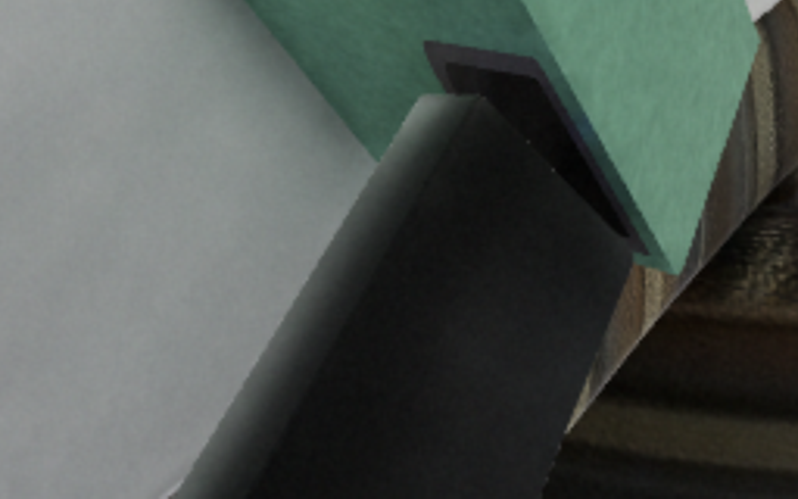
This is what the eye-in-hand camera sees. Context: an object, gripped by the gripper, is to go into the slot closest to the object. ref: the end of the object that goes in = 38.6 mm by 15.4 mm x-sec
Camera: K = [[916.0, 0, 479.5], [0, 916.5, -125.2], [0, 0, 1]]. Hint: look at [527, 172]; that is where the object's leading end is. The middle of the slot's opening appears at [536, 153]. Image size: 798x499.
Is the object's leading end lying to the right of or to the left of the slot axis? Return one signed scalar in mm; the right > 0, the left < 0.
0.1
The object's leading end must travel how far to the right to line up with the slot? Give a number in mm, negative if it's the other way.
-0.1
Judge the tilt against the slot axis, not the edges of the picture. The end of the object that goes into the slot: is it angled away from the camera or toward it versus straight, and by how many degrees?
Toward the camera, 2°
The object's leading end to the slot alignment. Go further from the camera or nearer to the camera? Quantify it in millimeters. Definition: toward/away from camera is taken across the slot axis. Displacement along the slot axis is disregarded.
0.2 mm nearer
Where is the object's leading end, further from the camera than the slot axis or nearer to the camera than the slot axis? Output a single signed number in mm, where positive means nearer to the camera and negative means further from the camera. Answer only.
-0.2
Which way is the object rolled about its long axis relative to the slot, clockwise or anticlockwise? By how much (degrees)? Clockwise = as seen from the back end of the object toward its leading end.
16° anticlockwise
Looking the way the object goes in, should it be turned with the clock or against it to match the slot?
With it
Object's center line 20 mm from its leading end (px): [461, 302]
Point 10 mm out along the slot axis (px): [507, 213]
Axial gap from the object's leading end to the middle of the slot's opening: 3.2 mm
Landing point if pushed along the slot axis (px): [536, 153]
